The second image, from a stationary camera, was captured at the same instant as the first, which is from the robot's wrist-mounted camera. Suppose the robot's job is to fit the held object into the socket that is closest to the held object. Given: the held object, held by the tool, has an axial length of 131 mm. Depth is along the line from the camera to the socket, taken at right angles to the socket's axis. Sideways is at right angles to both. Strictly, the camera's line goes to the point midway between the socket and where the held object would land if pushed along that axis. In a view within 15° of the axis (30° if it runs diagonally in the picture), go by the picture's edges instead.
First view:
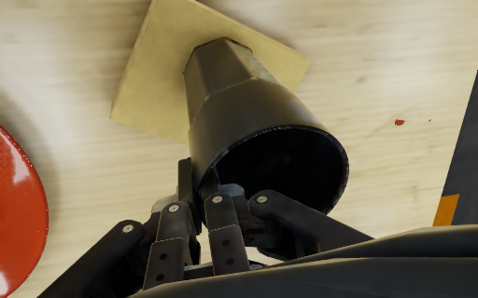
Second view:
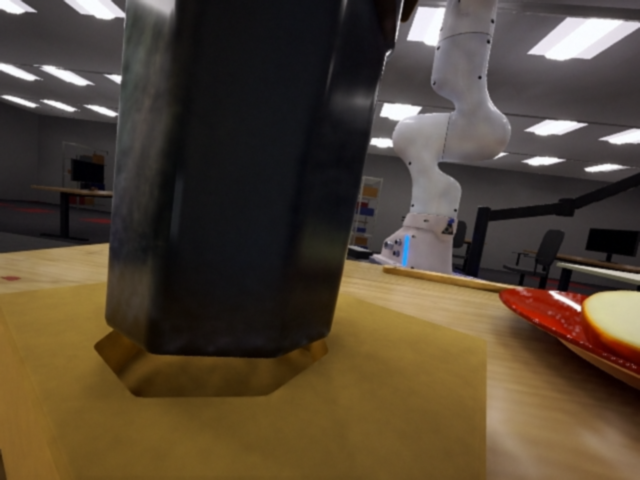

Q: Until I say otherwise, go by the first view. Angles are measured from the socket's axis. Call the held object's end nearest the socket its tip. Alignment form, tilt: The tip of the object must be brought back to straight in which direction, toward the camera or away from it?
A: The tip must be brought back 8° away from the camera.
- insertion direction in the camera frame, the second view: [-0.14, 0.99, 0.09]
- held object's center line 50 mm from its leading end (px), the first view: (235, 107)
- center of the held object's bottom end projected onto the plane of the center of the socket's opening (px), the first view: (218, 72)
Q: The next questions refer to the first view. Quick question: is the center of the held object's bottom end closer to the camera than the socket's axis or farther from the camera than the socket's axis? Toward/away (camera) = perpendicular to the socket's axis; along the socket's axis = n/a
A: closer
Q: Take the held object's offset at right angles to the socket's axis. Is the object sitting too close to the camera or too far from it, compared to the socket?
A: Too close
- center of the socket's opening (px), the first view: (221, 76)
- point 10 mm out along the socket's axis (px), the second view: (232, 294)
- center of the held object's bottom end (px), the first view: (219, 73)
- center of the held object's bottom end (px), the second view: (232, 319)
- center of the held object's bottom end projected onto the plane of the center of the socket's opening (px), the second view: (230, 334)
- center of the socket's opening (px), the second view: (229, 328)
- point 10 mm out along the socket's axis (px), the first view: (224, 80)
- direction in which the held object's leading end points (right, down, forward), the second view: [-0.13, 0.99, -0.05]
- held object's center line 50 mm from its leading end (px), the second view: (257, 143)
